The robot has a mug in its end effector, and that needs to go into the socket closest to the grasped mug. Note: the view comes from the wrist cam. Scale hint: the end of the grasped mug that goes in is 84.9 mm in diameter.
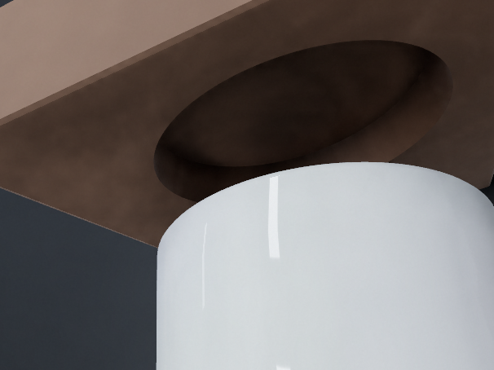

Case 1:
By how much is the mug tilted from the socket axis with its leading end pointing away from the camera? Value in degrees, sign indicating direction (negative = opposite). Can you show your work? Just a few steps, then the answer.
If it were straight, the mug would be seen about 77° from end-on
It's seen about 66° from end-on
Its rear end leans 77 - 66 = 11° nearer to the camera, so its leading end points further from the camera
Final answer: 11
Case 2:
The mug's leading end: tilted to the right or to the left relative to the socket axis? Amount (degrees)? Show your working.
Leading end at (320, 254)
20 mm back along its center line: (332, 330)
If it were straight, that would be at (343, 331)
The difference has a component of 10.5 px to the left
At about 4.15 px/mm, that's 10.5 / 4.15 = 2.5 mm
Its rear end leans asin(2.5 / 20) = 7° that way, so its leading end points to the right
Final answer: 7° right
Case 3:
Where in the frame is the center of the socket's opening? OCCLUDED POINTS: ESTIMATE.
(301, 144)
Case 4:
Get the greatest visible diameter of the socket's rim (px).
310
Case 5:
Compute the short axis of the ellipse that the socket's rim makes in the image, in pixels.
140
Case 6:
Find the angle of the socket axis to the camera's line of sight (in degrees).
64
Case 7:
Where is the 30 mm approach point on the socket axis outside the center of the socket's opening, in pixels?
(332, 240)
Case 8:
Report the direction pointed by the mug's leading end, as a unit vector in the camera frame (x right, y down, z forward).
[-0.04, -0.83, 0.56]
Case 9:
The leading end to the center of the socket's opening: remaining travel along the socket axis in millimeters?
32.8 mm
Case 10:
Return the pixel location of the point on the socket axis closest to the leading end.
(335, 250)
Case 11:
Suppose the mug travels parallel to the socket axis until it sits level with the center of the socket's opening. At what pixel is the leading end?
(288, 147)
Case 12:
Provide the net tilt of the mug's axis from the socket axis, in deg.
14
